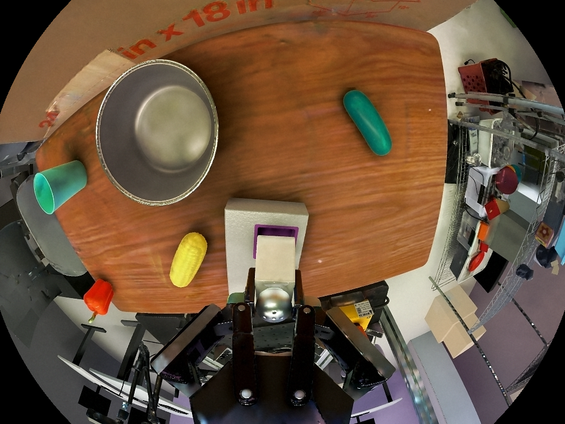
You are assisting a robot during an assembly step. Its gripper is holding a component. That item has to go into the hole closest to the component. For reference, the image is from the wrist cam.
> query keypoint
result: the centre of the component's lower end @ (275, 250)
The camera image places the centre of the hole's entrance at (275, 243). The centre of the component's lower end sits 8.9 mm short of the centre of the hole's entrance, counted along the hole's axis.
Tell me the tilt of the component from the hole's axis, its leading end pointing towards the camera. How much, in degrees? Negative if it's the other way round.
-2
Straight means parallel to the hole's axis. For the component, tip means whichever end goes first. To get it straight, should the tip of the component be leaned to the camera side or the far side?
Lean it 2° to the camera side.
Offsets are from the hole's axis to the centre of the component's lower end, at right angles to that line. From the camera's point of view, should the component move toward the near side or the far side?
Toward the near side.
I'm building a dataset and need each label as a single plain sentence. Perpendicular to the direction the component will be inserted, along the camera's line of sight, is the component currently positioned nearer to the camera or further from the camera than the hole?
It is positioned further from the camera.
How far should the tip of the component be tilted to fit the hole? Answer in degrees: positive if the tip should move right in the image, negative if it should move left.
-3°
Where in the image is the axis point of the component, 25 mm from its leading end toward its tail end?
(274, 267)
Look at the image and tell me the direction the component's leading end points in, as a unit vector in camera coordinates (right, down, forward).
[-0.01, -0.43, 0.90]
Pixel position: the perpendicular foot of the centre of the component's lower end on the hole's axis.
(275, 249)
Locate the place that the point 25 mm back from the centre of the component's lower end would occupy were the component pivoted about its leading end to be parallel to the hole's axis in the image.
(276, 268)
